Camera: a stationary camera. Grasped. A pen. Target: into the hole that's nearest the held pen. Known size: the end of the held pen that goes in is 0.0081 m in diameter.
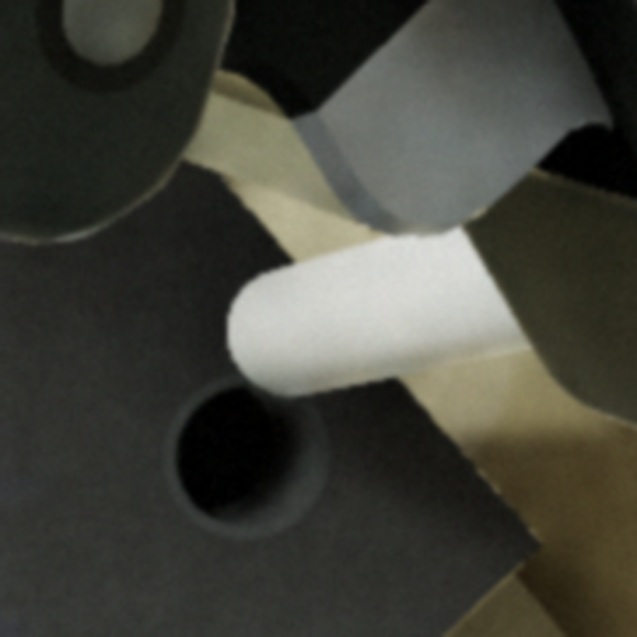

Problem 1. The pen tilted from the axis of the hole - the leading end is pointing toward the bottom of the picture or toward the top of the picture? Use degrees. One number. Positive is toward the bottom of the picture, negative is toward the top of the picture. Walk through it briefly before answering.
Leading end at [281, 334]
30 mm back along its center line: [469, 288]
If it were straight, that would be at [422, 362]
The difference has a component of 73.0 px toward the top of the picture
At about 17.72 px/mm, that's 73.0 / 17.72 = 4.1 mm
Its tail end leans asin(4.1 / 30) = 8° that way, so its leading end points toward the bottom of the picture
So: 8
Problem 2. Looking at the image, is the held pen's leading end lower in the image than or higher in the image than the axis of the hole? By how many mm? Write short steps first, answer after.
Leading end at [281, 334], hole at [247, 456]
Gap along the axis ≈ 7.4 mm
Pushed straight in, it lands at [252, 328]
Its miss has a component of 127.1 px toward the top of the picture
Scale that way ≈ 15.09 px/mm
Offset = 127.1 / 15.09 = 8.4 mm
So: Higher, 8.4 mm
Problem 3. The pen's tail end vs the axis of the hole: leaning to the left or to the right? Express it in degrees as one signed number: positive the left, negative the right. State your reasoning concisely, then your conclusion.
Leading end at [281, 334]
30 mm back along its center line: [469, 288]
If it were straight, that would be at [422, 362]
The difference has a component of 50.5 px to the right
At about 17.29 px/mm, that's 50.5 / 17.29 = 2.9 mm
Its tail end leans asin(2.9 / 30) = 6° that way, so its leading end points to the left
So: -6
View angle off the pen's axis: 21 degrees
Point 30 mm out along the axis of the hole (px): [378, 499]
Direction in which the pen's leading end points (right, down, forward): [-0.56, 0.08, 0.82]
